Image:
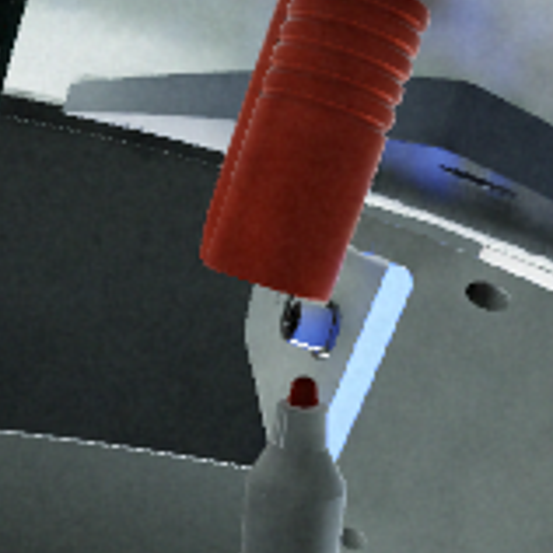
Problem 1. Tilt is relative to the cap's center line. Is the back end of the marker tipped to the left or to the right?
right
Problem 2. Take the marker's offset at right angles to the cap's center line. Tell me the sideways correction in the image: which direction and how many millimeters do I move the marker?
Left, 8.7 mm
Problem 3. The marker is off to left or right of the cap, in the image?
Right
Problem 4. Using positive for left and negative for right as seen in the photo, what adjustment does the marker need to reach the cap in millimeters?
+8.7 mm
